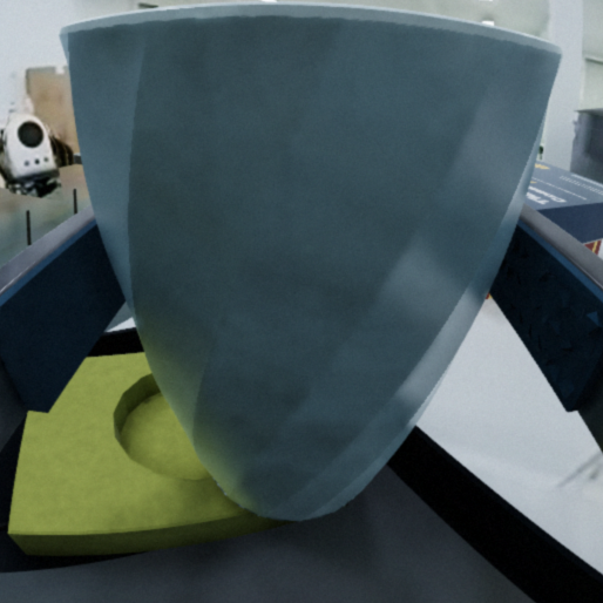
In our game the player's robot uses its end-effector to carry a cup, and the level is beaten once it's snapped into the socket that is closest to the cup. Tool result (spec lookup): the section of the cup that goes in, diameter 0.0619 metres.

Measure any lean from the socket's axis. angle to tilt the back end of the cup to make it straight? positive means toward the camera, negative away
-9°
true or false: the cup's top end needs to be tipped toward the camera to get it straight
false
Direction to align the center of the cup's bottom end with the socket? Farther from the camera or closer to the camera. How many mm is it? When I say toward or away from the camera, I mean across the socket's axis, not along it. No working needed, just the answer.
22.0 mm farther
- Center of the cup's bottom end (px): [291, 444]
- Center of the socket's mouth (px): [193, 413]
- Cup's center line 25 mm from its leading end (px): [294, 403]
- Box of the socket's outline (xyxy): [112, 362, 276, 479]
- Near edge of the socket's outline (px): [189, 479]
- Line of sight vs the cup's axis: 31°
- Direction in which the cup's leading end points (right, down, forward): [-0.02, 0.89, 0.45]
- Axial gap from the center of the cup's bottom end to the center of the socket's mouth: 5.1 mm
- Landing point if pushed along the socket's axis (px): [290, 453]
